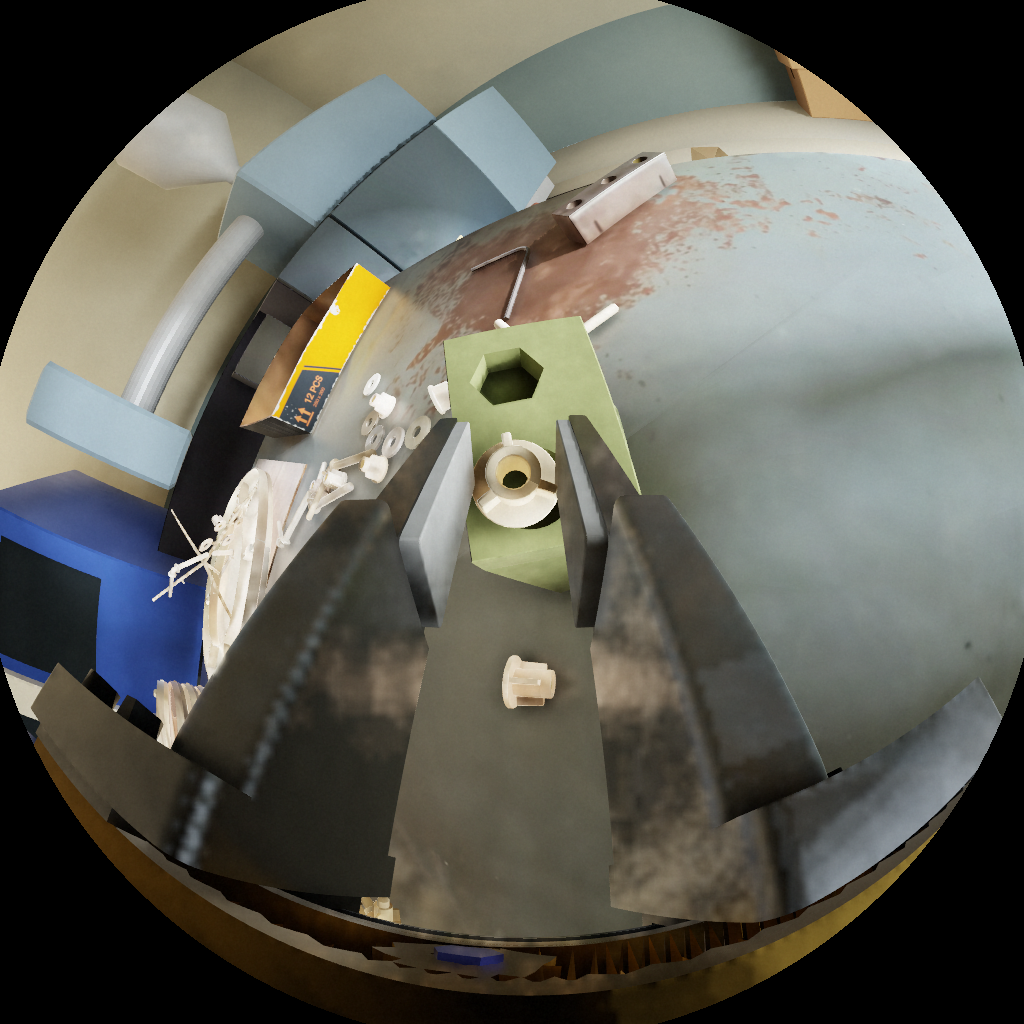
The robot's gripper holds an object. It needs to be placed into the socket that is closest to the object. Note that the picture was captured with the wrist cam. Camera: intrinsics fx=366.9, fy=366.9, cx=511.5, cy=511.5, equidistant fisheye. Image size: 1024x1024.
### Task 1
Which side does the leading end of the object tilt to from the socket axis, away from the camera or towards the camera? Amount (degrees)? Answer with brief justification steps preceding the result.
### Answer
If it were straight, the object would be seen about 20° from end-on
It's seen about 9° from end-on
Its tail end leans 20 - 9 = 11° towards the camera, so its leading end points away from the camera
Answer: 11° away
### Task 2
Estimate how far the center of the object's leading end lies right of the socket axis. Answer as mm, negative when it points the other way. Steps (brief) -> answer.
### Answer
Leading end at [515, 484], socket at [530, 486]
Gap along the axis ≈ 4.8 mm
Pushed straight in, it lands at [517, 489]
Its miss has a component of 13.3 px left
Scale that way ≈ 3.53 px/mm
Offset = 13.3 / 3.53 = 3.8 mm
Answer: -3.8
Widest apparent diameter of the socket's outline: 87 px
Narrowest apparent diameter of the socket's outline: 82 px
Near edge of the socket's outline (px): [538, 528]
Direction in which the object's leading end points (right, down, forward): [0.04, 0.07, 1.00]
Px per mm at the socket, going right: 3.5
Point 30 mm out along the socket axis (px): [523, 440]
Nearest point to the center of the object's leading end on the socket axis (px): [529, 480]
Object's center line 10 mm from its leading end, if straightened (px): [512, 470]
